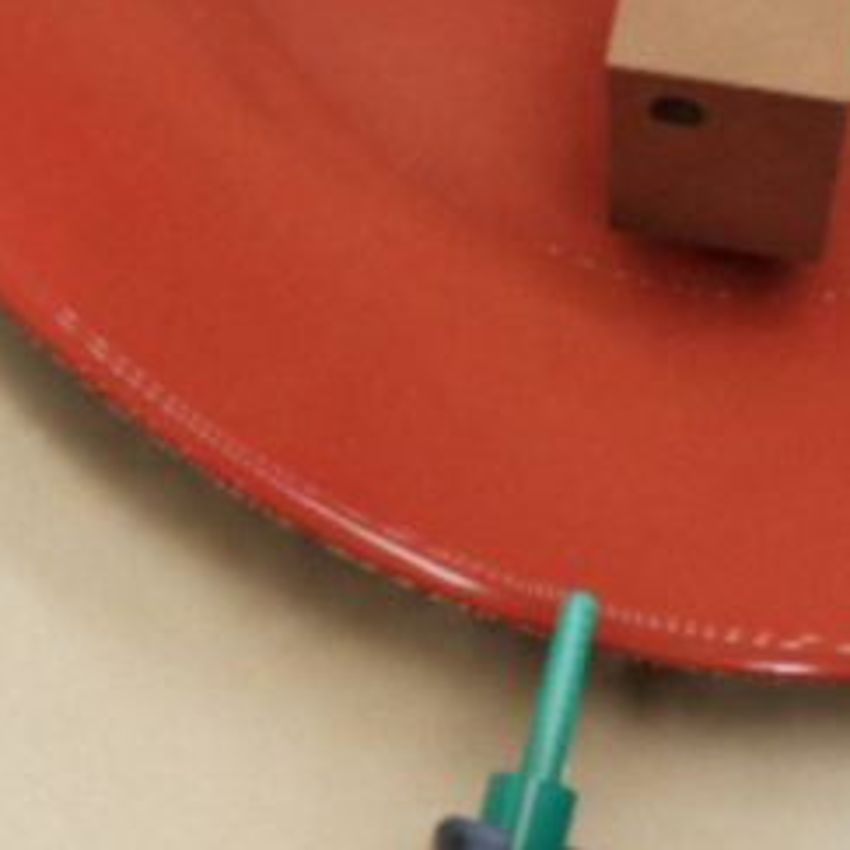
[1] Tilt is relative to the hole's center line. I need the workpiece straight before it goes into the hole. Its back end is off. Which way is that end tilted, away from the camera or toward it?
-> Away from the camera.

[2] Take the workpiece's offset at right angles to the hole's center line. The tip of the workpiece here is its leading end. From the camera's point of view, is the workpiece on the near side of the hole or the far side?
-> The near side.
